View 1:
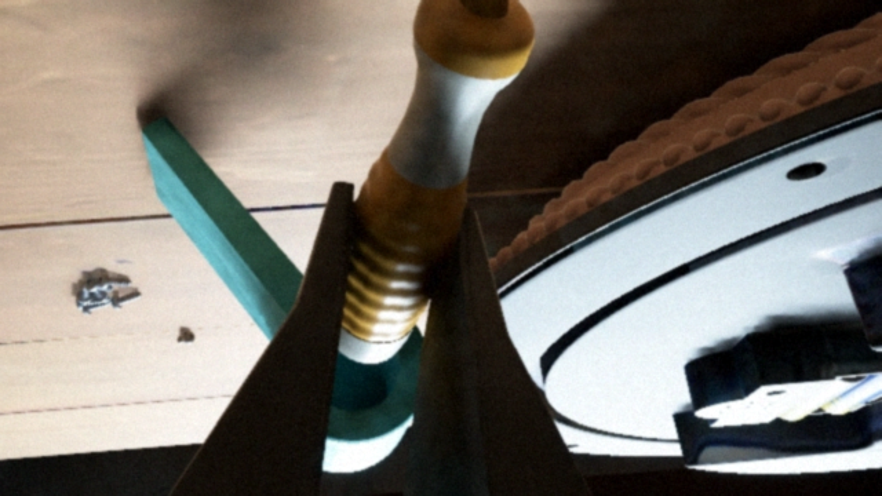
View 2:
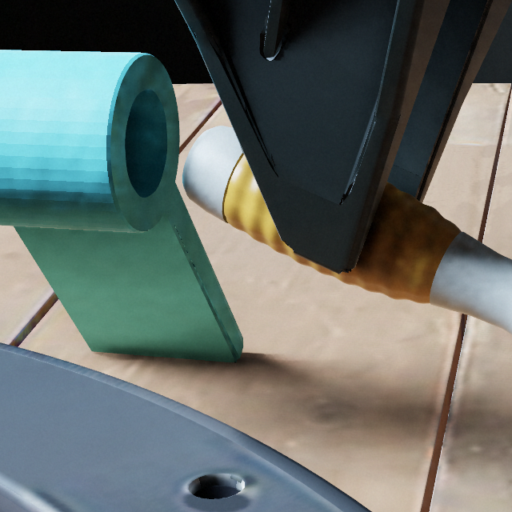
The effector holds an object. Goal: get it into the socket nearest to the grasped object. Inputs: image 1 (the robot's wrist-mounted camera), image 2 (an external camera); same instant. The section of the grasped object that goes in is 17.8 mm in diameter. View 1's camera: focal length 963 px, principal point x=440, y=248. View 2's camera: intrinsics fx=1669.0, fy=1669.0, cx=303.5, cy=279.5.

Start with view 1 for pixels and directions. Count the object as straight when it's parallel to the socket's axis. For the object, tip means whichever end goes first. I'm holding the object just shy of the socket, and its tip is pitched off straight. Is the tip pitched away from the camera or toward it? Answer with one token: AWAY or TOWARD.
TOWARD

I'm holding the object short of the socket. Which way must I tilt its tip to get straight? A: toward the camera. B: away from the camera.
B

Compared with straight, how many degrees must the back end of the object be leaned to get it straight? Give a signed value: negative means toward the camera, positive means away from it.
-20°

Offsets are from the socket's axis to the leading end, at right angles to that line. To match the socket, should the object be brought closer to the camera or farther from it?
Closer

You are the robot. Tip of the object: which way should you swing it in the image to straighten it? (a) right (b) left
a
